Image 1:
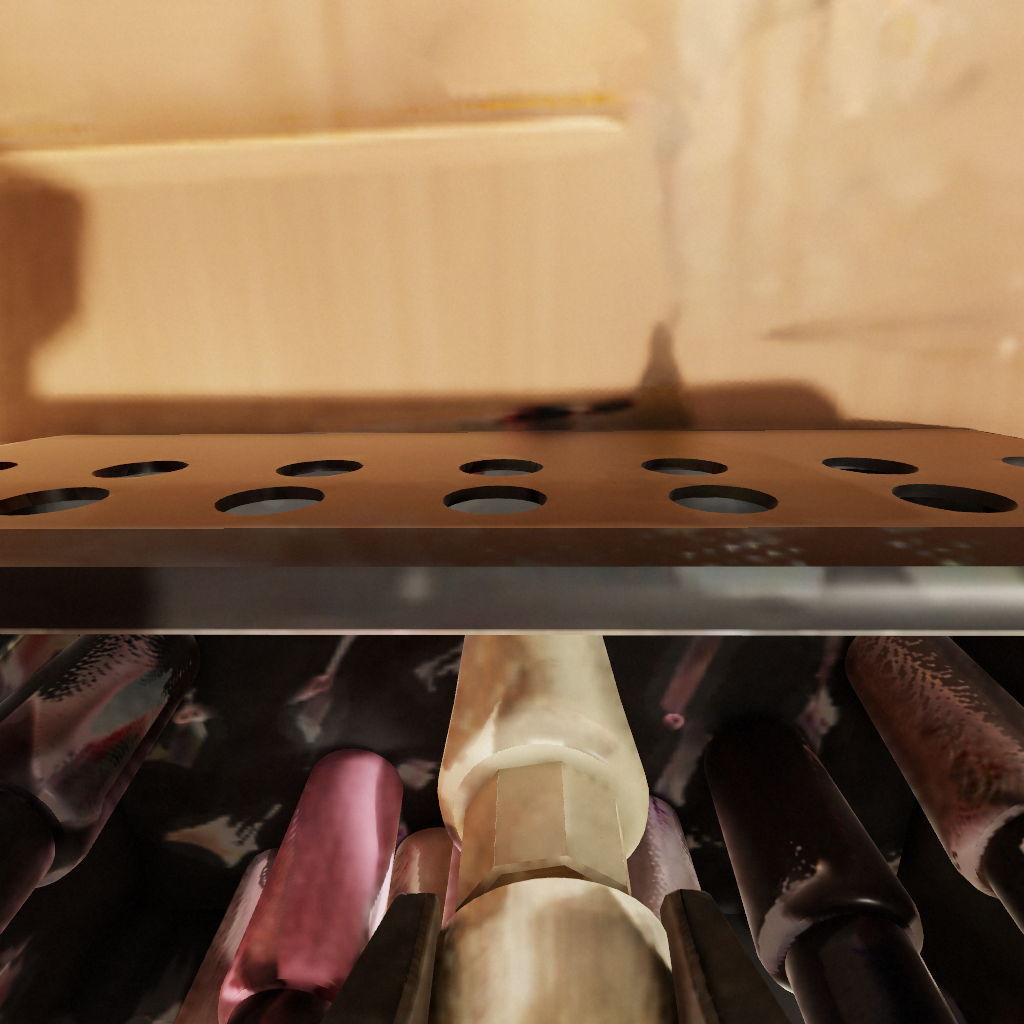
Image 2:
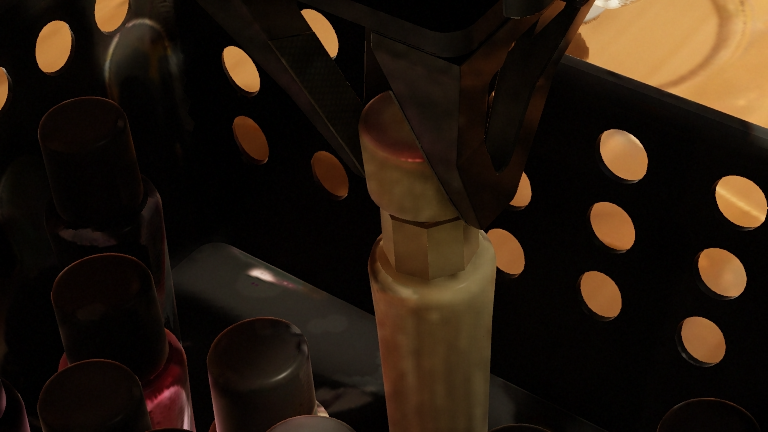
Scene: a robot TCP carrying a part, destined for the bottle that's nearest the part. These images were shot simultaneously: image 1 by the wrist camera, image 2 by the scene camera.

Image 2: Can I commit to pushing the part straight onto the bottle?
Yes. It's lined up and straight, so push it straight on.
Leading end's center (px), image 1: (550, 953)
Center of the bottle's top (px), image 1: (547, 924)
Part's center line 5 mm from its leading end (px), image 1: (551, 995)
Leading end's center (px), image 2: (428, 184)
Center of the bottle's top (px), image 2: (428, 196)
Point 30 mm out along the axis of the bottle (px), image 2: (422, 92)
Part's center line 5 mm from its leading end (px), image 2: (427, 168)
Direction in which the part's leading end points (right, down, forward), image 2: [0.09, 0.72, 0.69]
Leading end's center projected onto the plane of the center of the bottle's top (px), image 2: (429, 196)
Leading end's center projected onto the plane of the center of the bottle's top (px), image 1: (549, 925)
